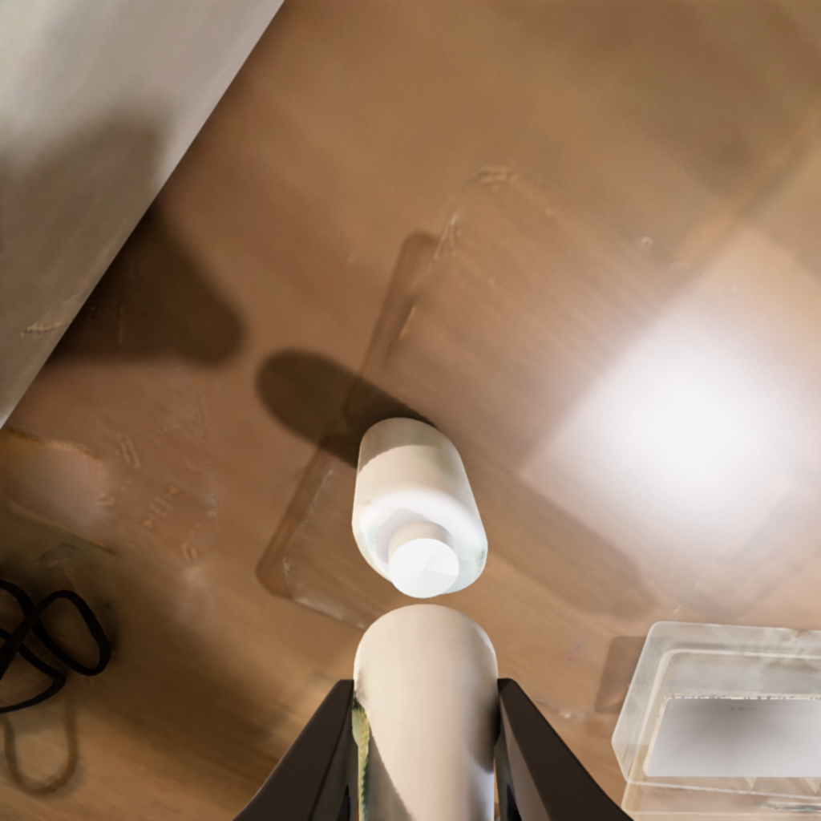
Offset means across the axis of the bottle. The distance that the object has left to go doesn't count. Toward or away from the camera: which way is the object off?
Toward the camera
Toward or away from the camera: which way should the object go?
Away from the camera
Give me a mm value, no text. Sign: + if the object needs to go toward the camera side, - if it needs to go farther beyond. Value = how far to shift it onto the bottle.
-2.9
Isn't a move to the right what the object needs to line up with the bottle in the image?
Yes
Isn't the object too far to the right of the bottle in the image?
No
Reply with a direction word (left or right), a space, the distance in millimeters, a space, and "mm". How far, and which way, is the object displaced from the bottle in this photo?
left 1.4 mm
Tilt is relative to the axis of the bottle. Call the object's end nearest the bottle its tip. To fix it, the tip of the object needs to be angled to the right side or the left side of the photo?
It needs to be angled to the left side.
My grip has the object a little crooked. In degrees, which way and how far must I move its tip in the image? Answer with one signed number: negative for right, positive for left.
4.0°
